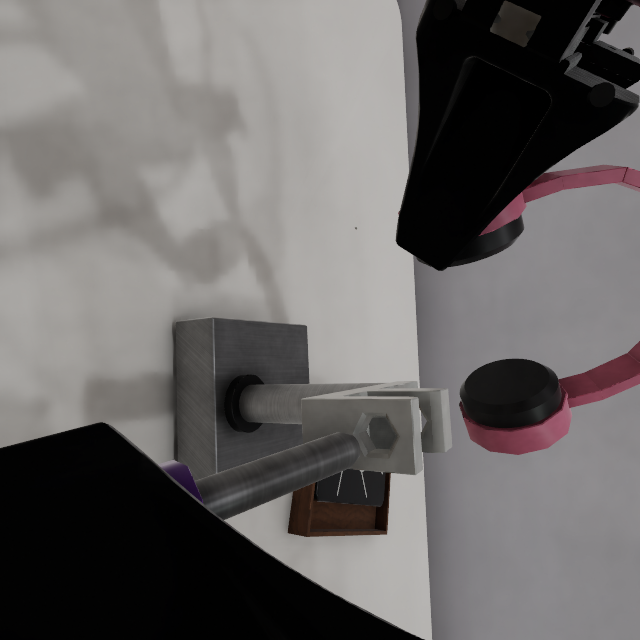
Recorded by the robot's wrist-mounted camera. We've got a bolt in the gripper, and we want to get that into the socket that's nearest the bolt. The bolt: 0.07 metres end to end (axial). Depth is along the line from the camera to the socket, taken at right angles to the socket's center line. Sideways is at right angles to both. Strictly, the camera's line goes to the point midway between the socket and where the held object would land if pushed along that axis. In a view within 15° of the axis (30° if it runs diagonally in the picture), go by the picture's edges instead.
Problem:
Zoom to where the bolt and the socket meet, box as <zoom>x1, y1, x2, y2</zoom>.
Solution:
<zoom>240, 350, 440, 550</zoom>
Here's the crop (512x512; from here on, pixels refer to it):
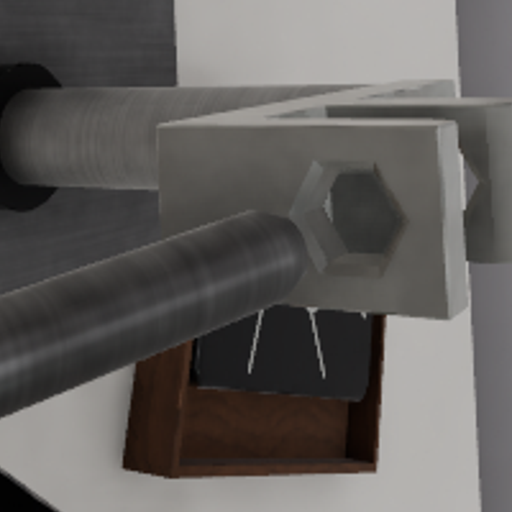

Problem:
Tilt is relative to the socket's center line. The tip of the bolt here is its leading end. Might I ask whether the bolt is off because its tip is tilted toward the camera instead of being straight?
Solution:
Yes

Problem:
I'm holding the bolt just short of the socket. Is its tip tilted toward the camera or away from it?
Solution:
Toward the camera.
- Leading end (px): (287, 247)
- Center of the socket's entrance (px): (346, 217)
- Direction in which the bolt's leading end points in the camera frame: [0.79, -0.10, 0.61]
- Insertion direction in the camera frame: [0.51, 0.06, 0.86]
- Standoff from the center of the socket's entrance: 13.5 mm
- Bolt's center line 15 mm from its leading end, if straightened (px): (200, 285)
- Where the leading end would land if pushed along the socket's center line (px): (348, 220)
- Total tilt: 24 deg
